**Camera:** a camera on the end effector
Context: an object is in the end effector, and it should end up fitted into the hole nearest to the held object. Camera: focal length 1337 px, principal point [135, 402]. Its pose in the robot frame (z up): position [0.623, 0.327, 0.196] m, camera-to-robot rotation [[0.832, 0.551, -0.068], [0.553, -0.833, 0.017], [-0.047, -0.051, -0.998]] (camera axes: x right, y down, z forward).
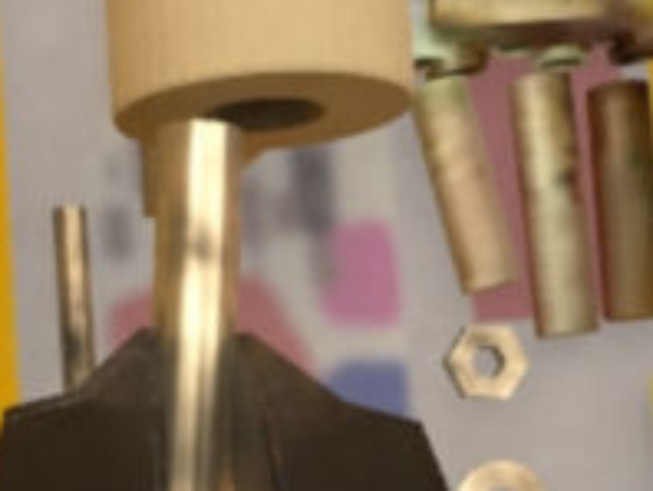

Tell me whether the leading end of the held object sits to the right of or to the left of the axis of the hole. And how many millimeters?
6.3 mm left
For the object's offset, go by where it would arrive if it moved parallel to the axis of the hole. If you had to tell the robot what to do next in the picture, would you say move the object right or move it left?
I'd say move it right.
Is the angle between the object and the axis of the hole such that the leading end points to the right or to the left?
Right
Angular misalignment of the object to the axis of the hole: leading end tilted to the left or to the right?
Right
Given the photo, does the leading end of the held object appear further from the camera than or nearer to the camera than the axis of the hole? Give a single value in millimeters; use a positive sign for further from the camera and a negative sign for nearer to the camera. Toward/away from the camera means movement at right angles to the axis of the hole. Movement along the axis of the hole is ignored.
-4.7
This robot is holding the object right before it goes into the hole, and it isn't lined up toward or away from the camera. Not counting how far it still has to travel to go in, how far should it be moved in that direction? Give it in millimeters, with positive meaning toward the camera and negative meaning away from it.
-4.7 mm
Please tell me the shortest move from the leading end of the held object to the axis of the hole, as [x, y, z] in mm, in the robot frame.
[5.2, 3.8, -4.5]
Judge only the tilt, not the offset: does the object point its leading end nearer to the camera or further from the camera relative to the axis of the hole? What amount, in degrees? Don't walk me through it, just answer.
1° further
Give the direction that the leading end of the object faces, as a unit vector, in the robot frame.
[-0.53, 0.85, -0.01]
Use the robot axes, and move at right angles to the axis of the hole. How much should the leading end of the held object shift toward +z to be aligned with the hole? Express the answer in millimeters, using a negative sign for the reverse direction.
-4.5
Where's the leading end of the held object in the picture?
[200, 131]
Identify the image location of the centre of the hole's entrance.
[262, 115]
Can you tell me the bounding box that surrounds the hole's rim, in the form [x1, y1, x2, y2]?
[197, 97, 327, 132]
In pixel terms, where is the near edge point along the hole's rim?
[263, 98]
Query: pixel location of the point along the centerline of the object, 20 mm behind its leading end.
[194, 332]
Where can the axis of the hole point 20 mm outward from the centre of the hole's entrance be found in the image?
[273, 310]
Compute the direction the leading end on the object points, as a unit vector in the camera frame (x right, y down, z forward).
[0.03, -1.00, 0.06]
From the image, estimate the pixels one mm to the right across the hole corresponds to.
9.8
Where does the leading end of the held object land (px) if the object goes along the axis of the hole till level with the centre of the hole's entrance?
[199, 107]
